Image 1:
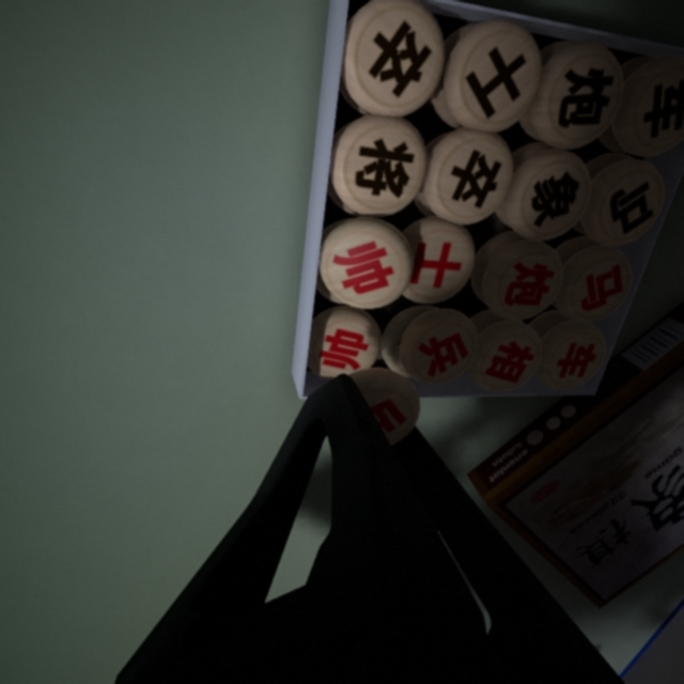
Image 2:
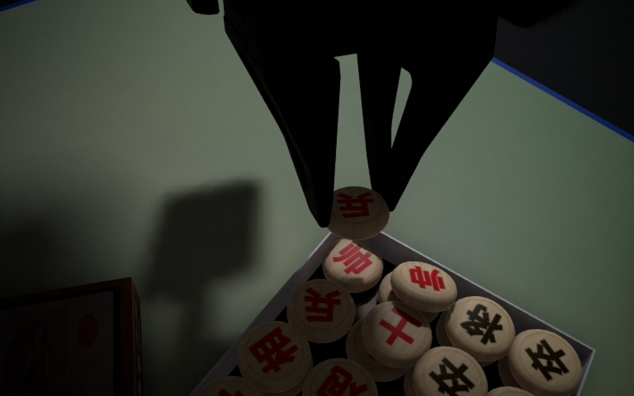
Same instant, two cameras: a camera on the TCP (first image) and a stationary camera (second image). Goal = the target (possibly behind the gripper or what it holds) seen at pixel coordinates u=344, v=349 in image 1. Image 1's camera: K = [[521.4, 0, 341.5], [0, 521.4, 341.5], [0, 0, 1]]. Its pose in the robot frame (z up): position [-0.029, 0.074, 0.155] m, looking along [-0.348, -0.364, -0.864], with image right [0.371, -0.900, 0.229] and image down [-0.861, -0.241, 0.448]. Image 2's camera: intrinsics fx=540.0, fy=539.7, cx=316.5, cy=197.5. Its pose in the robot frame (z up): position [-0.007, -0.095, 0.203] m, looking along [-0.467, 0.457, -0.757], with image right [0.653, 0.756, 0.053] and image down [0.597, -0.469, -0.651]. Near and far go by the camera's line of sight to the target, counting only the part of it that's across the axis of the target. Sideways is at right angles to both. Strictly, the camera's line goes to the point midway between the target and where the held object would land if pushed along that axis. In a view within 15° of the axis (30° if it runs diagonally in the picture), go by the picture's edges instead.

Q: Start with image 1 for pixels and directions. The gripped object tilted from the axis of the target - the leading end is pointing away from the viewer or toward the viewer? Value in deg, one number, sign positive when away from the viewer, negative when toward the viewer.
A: -4

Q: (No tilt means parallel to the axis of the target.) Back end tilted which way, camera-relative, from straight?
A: Away from the camera.

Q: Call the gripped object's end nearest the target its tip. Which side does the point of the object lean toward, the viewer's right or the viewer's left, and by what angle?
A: The viewer's right, 9°

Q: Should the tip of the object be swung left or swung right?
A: It should be swung left.

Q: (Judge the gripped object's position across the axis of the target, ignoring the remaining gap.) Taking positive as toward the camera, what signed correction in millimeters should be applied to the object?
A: +2.5 mm

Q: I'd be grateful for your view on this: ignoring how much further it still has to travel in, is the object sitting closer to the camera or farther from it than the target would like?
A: farther
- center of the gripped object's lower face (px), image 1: (369, 400)
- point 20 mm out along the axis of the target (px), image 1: (360, 381)
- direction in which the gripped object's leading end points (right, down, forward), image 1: [-0.11, -0.56, 0.82]
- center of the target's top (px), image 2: (353, 259)
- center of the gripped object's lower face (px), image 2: (354, 219)
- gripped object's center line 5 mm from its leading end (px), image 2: (355, 210)
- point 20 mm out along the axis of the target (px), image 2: (358, 231)
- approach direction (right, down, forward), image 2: [-0.05, 0.65, 0.76]
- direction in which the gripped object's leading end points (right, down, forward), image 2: [0.00, 0.76, 0.65]
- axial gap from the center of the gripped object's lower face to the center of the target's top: 26.9 mm
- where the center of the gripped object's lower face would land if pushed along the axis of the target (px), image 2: (347, 258)
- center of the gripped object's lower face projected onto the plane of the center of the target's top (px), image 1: (347, 355)

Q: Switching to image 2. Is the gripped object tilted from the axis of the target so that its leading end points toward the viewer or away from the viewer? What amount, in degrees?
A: 8 degrees toward

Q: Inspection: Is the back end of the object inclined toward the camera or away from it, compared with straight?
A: The back end is inclined 8° away from the camera.
